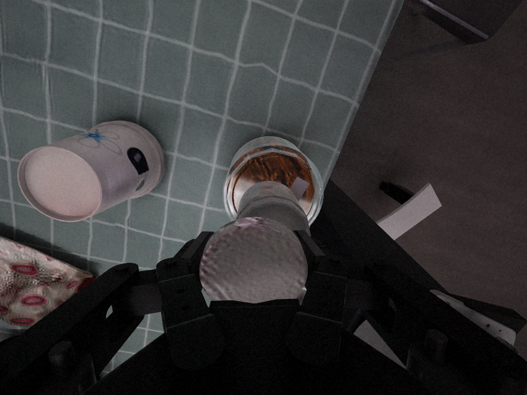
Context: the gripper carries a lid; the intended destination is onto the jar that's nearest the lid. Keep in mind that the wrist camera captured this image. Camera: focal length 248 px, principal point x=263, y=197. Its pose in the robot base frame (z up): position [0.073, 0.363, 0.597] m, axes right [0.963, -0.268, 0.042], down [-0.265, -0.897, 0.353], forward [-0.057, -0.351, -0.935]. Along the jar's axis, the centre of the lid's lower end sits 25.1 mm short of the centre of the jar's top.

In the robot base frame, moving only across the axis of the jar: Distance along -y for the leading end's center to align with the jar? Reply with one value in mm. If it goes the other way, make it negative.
2.5
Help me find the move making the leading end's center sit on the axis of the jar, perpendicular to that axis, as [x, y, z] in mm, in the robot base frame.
[11.9, -2.5, 0.0]
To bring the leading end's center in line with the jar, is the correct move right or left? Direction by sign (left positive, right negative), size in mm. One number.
-12.1
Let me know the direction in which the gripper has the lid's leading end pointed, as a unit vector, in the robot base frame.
[0.00, 0.02, -1.00]
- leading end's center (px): x=253, y=262
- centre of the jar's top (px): x=272, y=236
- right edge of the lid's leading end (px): x=304, y=257
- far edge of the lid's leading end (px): x=257, y=300
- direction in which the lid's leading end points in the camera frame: [-0.04, -0.37, 0.93]
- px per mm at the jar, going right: 1.6
